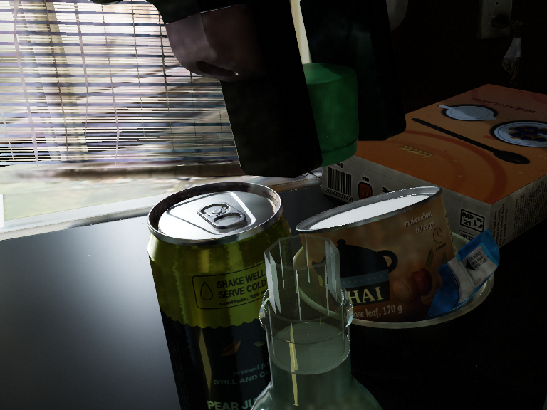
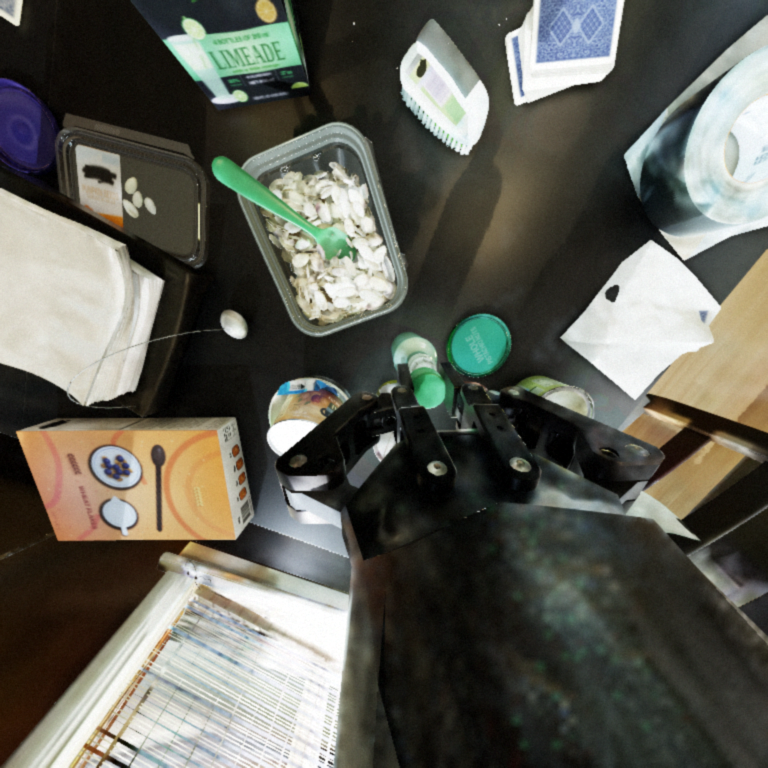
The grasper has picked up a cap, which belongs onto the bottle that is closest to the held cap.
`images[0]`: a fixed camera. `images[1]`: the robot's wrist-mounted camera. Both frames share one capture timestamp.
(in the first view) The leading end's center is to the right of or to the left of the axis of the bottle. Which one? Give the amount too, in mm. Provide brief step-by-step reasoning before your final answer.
Leading end at [309, 150], bottle at [301, 251]
Gap along the axis ≈ 26.9 mm
Pushed straight on, it lands at [315, 242]
Its miss has a component of 14.9 px to the right
Scale that way ≈ 3.68 px/mm
Offset = 14.9 / 3.68 = 4.0 mm
So: right, 4.0 mm
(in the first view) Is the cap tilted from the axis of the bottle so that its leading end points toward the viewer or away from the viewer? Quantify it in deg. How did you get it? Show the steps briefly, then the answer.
Leading end at [309, 150]
10 mm back along its center line: [307, 112]
If it were straight, that would be at [306, 112]
The difference has a component of 0.2 px toward the viewer
At about 1.09 px/mm, that's 0.2 / 1.09 = 0.2 mm
Its back end leans asin(0.2 / 10) = 1° that way, so its leading end points away from the viewer
So: away, 1°
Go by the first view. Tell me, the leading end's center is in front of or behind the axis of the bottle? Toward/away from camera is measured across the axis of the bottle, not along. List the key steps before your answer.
The first view: leading end at [309, 150], bottle at [301, 251]
The second view: leading end at [423, 383], bottle at [425, 373]
Let g be the gap along the axis, d the offset away from the first view's camera, and s the offset to the right in the first view
s ≈ 4.0 mm
In the first view it looks 25.5 mm out along the axis: 0.87 g + 0.49 d - 0.01 s = 25.5
In the second view it looks -5.3 mm across the axis (right is positive): -0.97 d - 0.25 s = -5.3
Solving: g = 26.9 mm, d = 4.4 mm
So: behind
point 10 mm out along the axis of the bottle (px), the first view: [298, 217]
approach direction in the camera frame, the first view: [0.09, 0.91, 0.42]
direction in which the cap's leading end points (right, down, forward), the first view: [0.08, 0.90, 0.43]
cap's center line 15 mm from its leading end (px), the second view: [426, 389]
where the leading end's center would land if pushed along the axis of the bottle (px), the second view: [418, 374]
